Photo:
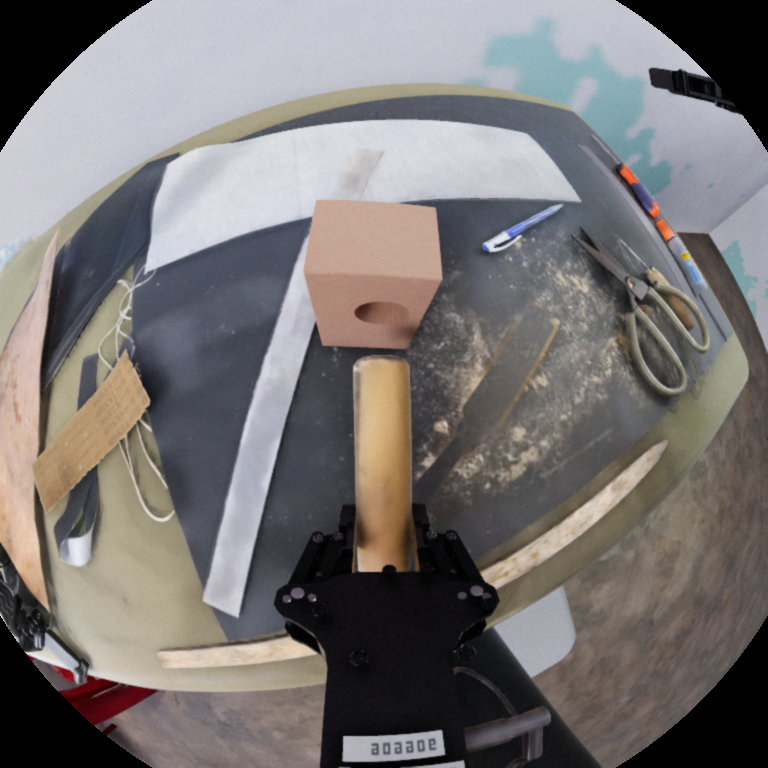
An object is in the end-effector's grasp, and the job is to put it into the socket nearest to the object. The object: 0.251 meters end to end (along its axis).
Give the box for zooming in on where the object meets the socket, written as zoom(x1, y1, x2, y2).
zoom(220, 190, 570, 540)
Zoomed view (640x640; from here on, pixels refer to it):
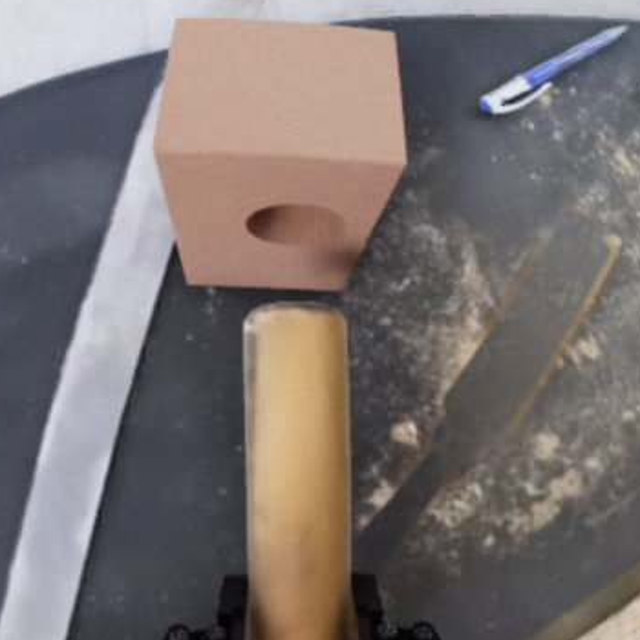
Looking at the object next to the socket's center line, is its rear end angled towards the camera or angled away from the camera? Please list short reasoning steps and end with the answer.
If it were straight, the object would be seen about 73° from end-on
It's seen about 78° from end-on
Its rear end leans 78 - 73 = 5° away from the camera, so its leading end points towards the camera
Final answer: away
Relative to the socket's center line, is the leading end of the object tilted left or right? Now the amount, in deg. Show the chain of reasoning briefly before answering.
Leading end at x=295, y=310
50 mm back along its center line: x=296, y=472
If it were straight, that would be at x=292, y=473
The difference has a component of 4.1 px right
At about 3.35 px/mm, that's 4.1 / 3.35 = 1.2 mm
Its rear end leans asin(1.2 / 50) = 1° that way, so its leading end points left
Final answer: left, 1°
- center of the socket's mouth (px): x=296, y=226
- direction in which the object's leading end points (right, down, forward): [-0.01, -0.99, 0.14]
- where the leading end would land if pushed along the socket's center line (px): x=296, y=226
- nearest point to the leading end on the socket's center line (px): x=294, y=310
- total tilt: 5°
